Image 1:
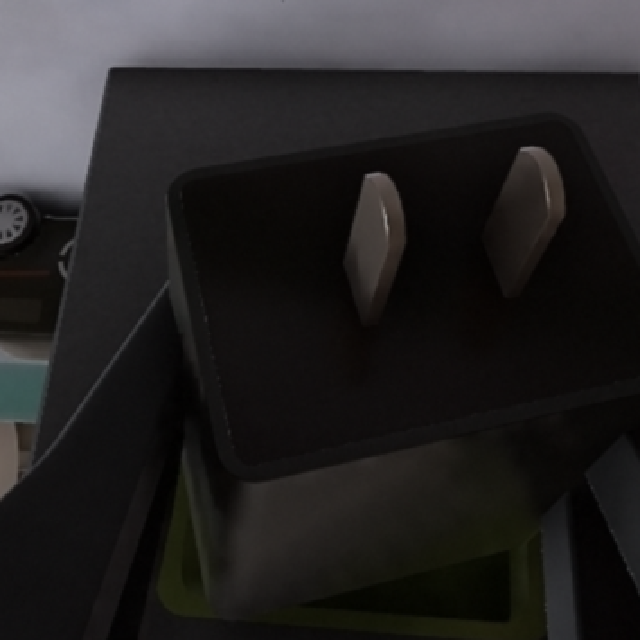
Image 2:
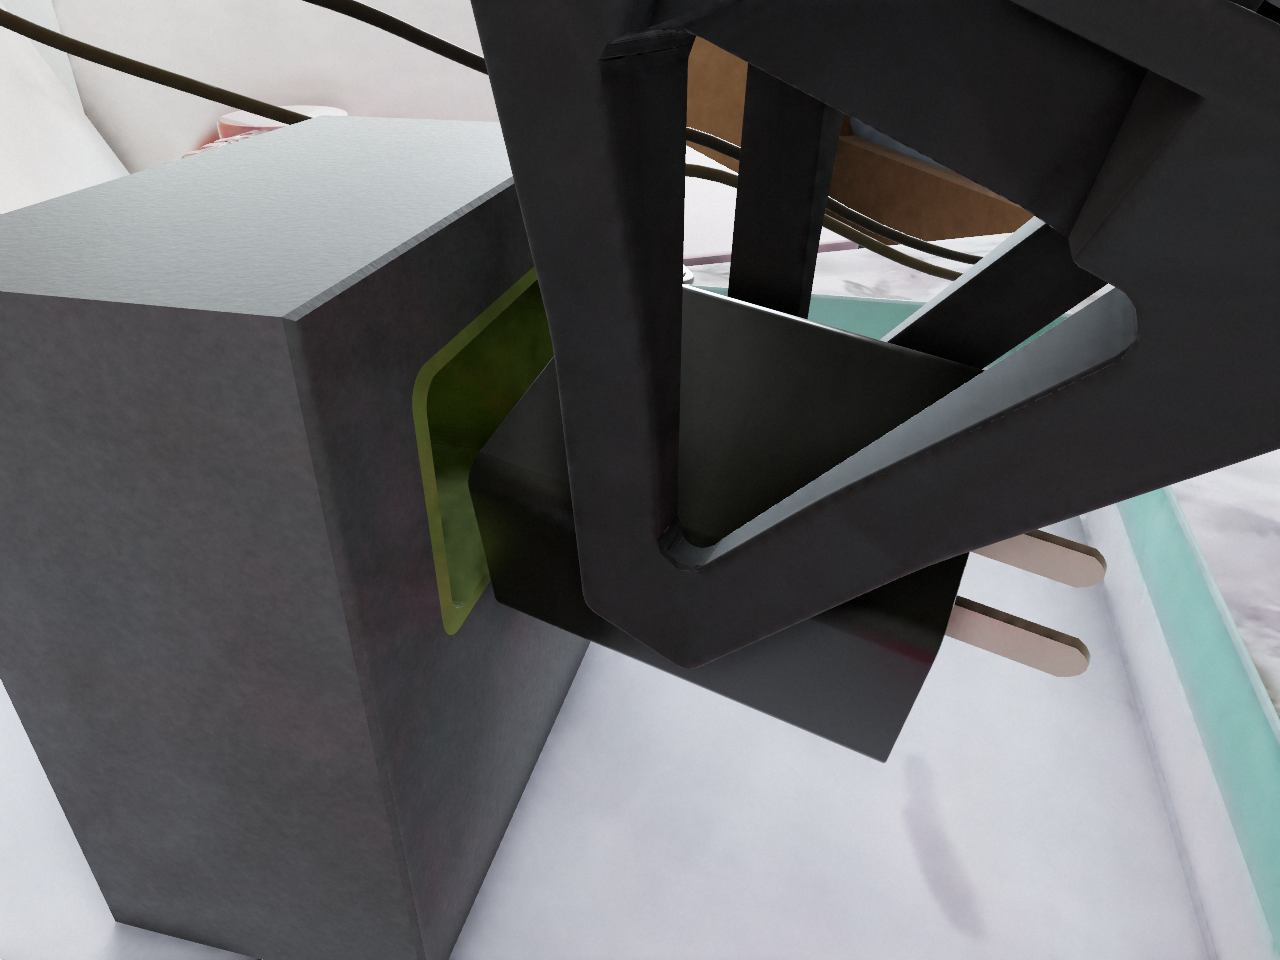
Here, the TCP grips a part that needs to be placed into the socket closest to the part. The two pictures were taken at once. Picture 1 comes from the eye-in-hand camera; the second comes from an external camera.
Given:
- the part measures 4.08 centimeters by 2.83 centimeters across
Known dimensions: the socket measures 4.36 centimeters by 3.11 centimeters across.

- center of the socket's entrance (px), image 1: (355, 477)
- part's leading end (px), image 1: (349, 463)
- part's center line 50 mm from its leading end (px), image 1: (419, 279)
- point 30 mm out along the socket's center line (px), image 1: (339, 426)
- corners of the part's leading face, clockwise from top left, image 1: (169, 389), (462, 328), (540, 542), (211, 628)
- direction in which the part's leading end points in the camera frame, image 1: [-0.09, 0.62, 0.78]
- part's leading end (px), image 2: (561, 432)
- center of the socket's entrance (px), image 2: (509, 425)
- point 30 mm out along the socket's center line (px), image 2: (733, 451)
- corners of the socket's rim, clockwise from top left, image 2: (423, 385), (555, 262), (565, 451), (454, 619)
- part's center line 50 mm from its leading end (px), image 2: (939, 565)
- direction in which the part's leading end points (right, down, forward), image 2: [-0.90, -0.32, 0.28]
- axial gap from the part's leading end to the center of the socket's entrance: 7.1 mm
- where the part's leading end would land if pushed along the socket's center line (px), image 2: (510, 426)
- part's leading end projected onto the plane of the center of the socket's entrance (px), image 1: (352, 474)
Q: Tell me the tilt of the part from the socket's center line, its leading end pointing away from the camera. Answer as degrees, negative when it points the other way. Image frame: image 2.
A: 5
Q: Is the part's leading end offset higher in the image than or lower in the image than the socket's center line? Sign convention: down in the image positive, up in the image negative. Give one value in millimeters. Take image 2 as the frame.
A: 0.1
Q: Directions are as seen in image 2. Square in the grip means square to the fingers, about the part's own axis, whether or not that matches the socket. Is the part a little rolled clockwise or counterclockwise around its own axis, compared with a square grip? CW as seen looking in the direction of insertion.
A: counterclockwise
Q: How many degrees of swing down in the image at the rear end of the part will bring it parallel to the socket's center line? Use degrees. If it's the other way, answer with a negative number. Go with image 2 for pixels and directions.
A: -12
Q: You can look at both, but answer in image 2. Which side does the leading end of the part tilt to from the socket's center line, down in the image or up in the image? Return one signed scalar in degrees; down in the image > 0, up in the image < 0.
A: -12
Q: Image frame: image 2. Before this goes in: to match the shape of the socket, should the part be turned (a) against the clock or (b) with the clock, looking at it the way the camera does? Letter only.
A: b
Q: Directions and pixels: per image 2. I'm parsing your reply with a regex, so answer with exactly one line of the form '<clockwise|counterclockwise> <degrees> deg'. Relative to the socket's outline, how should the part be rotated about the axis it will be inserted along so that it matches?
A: clockwise 19 deg
